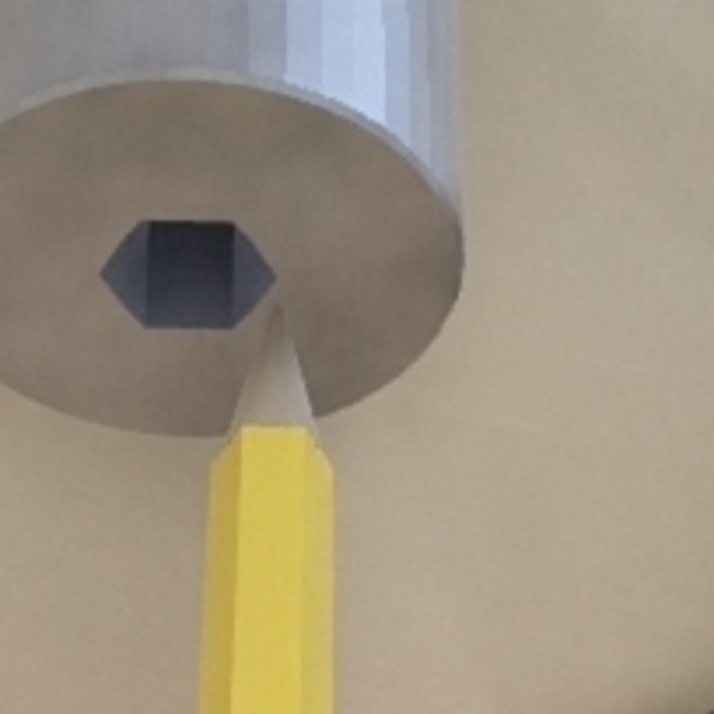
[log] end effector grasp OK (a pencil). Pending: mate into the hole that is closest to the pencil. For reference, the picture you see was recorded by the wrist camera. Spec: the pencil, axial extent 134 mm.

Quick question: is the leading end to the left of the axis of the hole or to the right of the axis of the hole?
right

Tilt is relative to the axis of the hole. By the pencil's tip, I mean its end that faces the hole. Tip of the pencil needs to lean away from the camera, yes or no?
No

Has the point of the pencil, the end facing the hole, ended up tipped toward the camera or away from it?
Away from it

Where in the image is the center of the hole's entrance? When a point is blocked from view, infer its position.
(188, 276)

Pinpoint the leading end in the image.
(276, 309)

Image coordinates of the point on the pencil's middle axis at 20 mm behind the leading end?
(270, 510)

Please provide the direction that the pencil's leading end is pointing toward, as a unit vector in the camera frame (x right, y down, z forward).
[0.02, -0.79, 0.61]

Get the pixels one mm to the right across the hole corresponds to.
14.7

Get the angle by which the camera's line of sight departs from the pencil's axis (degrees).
37

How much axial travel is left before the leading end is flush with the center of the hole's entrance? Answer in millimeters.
2.8 mm

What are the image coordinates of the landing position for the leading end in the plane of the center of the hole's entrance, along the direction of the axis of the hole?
(277, 275)
